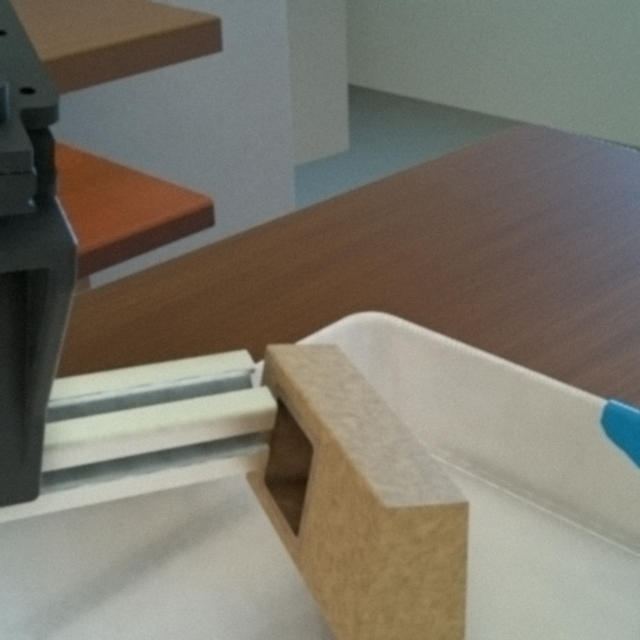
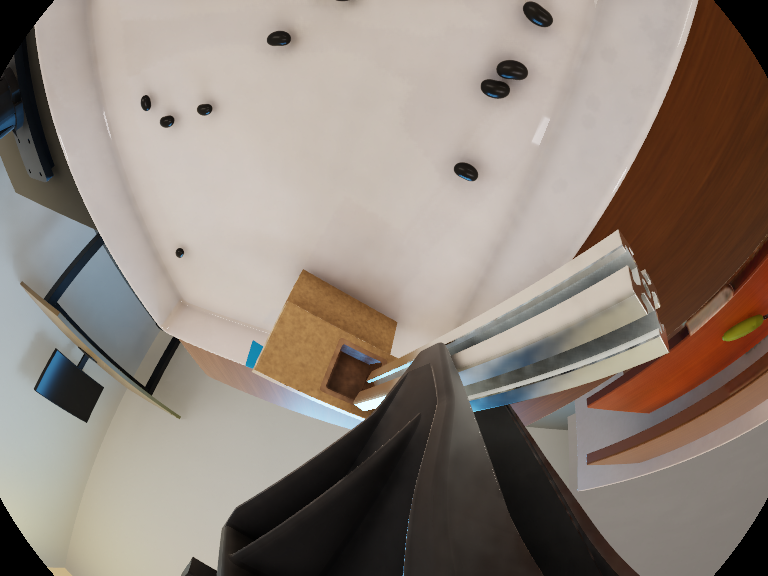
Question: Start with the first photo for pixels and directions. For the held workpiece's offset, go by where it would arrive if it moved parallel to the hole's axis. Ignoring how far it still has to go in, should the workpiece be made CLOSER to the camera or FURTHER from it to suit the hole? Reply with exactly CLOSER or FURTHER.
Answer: CLOSER
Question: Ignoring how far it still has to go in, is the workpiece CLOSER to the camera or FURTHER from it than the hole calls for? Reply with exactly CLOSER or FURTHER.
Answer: FURTHER
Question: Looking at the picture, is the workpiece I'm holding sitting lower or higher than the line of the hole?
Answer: higher
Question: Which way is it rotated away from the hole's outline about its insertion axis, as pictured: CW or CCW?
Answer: CW
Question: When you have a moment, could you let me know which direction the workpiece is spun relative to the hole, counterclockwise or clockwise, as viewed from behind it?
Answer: Clockwise
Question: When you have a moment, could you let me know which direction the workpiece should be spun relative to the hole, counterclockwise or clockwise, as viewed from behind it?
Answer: Counterclockwise
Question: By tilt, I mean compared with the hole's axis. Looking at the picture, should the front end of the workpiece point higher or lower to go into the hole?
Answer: lower
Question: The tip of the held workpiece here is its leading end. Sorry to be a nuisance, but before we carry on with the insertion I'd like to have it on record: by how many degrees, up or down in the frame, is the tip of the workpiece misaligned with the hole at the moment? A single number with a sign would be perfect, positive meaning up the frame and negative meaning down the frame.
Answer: +7°
